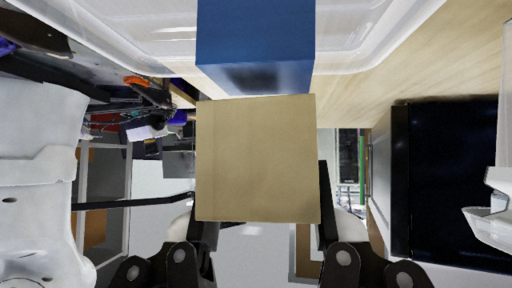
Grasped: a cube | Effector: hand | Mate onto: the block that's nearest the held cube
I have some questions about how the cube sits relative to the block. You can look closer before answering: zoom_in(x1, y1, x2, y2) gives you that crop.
zoom_in(160, 0, 390, 230)
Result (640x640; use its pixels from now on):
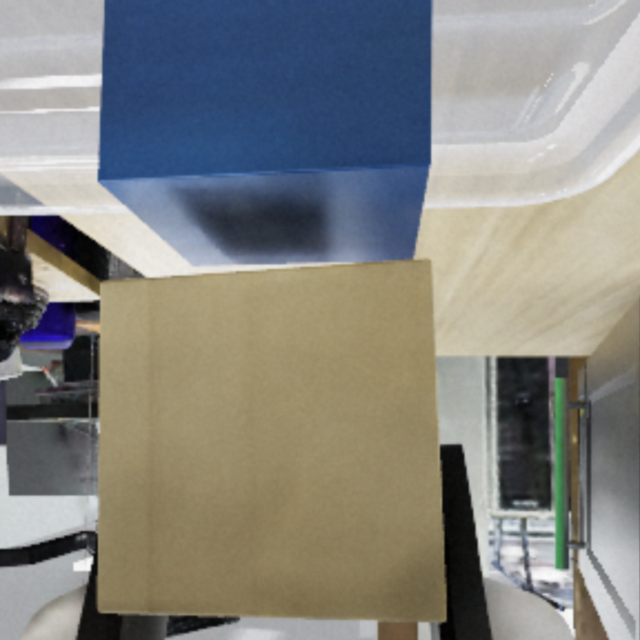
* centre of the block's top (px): (282, 228)
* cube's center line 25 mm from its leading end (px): (286, 441)
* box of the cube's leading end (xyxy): [98, 256, 432, 340]
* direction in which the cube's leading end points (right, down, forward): [-0.02, -1.00, 0.10]
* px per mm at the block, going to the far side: 1.7
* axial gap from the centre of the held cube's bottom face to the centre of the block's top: 16 mm
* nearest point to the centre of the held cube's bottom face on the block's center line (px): (280, 310)
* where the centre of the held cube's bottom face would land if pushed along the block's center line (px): (285, 226)
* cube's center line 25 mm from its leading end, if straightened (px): (280, 441)

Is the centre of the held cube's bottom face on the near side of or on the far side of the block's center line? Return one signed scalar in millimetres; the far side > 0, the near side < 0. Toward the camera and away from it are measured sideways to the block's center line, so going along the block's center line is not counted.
-1

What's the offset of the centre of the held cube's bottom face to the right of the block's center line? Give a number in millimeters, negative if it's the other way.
1

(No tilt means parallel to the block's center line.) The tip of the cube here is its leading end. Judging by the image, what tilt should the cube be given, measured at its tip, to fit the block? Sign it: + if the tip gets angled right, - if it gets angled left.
2°

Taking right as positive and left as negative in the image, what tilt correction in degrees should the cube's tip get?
2°

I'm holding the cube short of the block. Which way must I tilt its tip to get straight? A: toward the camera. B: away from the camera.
A

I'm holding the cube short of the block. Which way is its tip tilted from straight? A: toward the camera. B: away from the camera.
B
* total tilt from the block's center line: 3°
